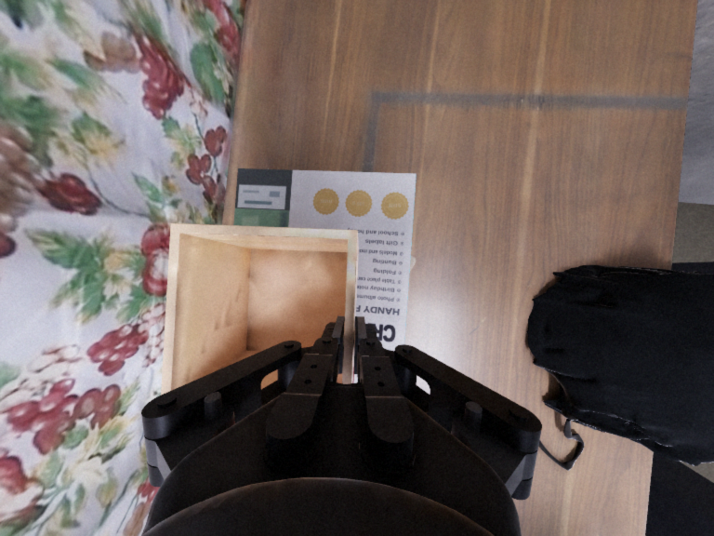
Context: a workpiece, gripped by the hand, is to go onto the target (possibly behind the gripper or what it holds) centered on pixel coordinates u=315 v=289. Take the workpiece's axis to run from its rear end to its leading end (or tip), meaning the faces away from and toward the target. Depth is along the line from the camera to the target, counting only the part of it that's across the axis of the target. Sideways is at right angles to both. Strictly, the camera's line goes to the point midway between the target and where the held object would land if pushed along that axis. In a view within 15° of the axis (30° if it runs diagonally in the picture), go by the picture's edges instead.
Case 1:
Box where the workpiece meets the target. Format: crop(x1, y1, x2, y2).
crop(110, 90, 550, 530)
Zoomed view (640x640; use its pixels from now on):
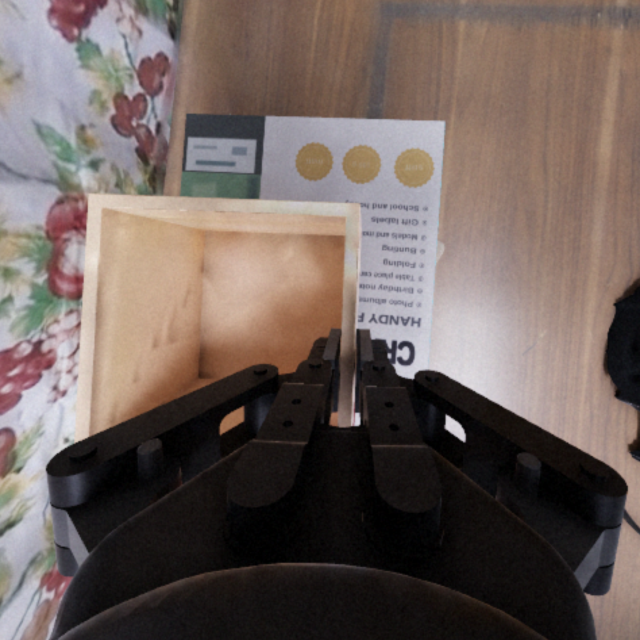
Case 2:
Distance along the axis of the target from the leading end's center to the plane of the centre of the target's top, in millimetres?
Hard to tell at this size: roughly 25 to 52 mm. A closer look would help.
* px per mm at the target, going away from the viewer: 1.2
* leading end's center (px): (276, 313)
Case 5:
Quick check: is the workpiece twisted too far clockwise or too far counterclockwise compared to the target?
counterclockwise
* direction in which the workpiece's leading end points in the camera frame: [0.01, 0.02, 1.00]
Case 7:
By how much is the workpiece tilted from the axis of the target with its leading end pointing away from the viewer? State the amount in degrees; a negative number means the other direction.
4
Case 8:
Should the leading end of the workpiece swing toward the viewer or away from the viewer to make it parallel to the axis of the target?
toward
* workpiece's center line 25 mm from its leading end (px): (265, 319)
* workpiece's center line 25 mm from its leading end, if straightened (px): (261, 319)
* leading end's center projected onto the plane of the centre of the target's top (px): (292, 305)
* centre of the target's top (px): (298, 289)
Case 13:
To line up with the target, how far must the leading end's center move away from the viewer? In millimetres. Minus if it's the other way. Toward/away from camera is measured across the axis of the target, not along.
-9
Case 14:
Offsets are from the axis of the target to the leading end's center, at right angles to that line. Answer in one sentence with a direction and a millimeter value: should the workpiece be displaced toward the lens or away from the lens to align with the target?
It should be displaced 9 mm toward the lens.
